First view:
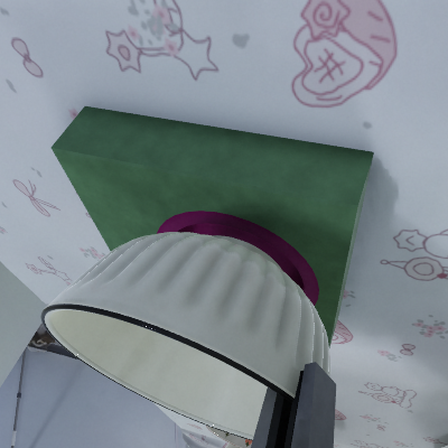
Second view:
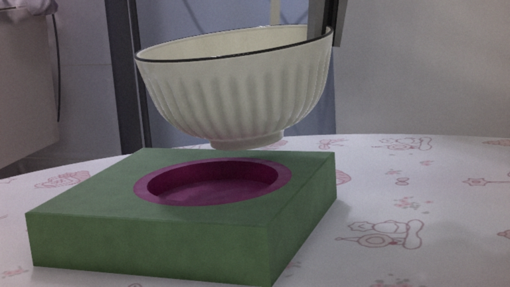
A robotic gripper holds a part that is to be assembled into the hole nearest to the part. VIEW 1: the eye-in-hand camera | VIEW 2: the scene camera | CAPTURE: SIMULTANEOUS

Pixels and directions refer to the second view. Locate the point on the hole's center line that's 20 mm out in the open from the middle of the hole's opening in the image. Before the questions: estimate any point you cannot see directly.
(209, 147)
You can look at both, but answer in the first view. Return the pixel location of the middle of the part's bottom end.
(239, 269)
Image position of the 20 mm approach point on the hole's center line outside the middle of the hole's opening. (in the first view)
(222, 303)
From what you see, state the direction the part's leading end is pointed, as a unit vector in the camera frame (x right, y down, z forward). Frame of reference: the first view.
[0.36, -0.84, 0.40]
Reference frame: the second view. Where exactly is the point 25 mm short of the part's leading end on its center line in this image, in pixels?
(241, 100)
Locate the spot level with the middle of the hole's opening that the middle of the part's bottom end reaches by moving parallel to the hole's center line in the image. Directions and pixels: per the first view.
(251, 242)
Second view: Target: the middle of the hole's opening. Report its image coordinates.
(212, 179)
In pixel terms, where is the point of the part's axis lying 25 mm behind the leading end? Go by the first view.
(218, 313)
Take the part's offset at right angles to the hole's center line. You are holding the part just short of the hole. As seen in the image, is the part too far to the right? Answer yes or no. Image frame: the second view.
Yes
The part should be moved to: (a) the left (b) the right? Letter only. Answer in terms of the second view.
a
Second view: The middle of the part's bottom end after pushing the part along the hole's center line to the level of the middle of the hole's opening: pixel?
(249, 165)
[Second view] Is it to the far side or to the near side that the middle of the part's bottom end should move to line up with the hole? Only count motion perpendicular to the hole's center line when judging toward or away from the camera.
near side
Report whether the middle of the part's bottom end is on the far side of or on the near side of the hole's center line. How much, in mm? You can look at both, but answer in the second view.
far side, 24 mm
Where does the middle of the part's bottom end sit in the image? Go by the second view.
(246, 139)
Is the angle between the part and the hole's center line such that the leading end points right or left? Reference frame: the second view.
right
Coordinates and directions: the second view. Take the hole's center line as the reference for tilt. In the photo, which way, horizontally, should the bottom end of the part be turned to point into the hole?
Left
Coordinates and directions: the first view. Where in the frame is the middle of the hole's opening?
(235, 274)
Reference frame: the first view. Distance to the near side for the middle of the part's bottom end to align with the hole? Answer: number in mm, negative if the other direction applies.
-33
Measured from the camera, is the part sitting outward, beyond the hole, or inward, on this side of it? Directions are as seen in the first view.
Inward
